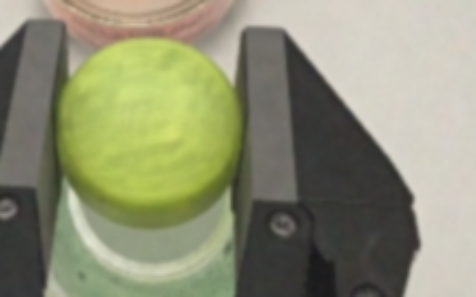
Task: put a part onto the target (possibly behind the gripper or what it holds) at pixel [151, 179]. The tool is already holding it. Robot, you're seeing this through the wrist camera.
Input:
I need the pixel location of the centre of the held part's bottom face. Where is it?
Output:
[148, 142]
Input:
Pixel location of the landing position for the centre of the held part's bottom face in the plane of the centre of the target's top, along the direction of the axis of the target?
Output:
[148, 145]
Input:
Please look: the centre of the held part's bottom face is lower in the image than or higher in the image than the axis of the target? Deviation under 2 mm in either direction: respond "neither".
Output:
Higher
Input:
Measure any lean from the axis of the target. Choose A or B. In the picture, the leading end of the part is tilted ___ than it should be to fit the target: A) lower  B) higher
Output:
A
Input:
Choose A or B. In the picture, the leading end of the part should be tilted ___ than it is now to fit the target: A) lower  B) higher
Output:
B
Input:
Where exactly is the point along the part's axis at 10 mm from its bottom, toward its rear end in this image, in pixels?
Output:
[147, 121]
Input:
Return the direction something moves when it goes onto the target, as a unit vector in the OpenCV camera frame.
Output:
[0.12, 0.31, 0.94]
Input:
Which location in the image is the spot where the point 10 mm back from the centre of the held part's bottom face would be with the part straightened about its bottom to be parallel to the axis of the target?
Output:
[147, 125]
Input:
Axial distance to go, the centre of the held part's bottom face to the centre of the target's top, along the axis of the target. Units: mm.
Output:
Can't tell exactly when looking along the axis: roughly 0 to 8 mm. A look from the side would help.
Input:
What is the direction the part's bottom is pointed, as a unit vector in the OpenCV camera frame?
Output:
[0.11, 0.39, 0.91]
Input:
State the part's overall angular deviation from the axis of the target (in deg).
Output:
5 degrees
